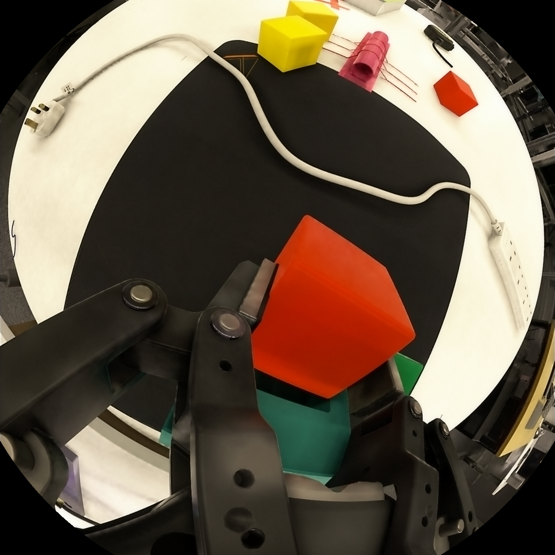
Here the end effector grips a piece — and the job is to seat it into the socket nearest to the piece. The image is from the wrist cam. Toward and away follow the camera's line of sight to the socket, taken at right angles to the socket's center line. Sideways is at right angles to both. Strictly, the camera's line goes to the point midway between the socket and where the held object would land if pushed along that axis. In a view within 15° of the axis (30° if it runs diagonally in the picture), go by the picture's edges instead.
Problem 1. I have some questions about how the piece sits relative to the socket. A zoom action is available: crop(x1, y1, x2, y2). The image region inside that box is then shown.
crop(190, 210, 450, 470)
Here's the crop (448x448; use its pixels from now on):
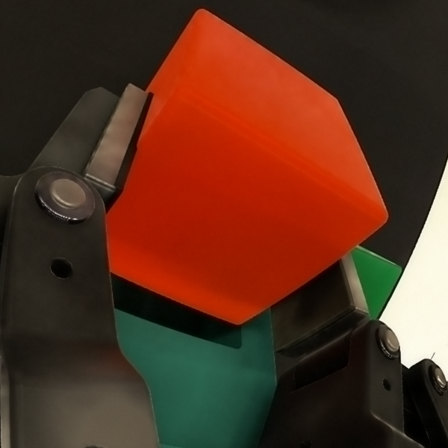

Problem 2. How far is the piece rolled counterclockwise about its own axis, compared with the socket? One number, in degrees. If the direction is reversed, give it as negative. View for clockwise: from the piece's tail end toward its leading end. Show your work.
Across its leading end, its midline runs from [95, 183] to [240, 257]
Matched to the socket, that would run from [94, 185] to [240, 255]
So it's rolled about 2° clockwise
Answer: -2

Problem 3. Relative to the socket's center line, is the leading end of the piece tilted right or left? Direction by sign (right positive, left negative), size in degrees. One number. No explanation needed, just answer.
-3

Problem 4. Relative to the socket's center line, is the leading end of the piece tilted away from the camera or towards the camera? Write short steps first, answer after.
Leading end at [172, 224]
30 mm back along its center line: [235, 155]
If it were straight, that would be at [233, 149]
The difference has a component of 2.9 px towards the camera
At about 1.74 px/mm, that's 2.9 / 1.74 = 1.7 mm
Its tail end leans asin(1.7 / 30) = 3° that way, so its leading end points away from the camera
Answer: away

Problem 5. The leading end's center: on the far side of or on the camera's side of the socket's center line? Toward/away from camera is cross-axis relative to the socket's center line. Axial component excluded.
far side

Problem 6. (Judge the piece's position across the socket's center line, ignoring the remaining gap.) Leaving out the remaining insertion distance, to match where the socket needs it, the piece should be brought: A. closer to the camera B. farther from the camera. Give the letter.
A
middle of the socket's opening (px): [164, 245]
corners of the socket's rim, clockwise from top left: [102, 152], [234, 218], [242, 351], [52, 281]
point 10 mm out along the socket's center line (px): [184, 223]
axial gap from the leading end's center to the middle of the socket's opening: 2.2 mm
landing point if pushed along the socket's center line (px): [168, 228]
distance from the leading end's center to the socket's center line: 6.8 mm
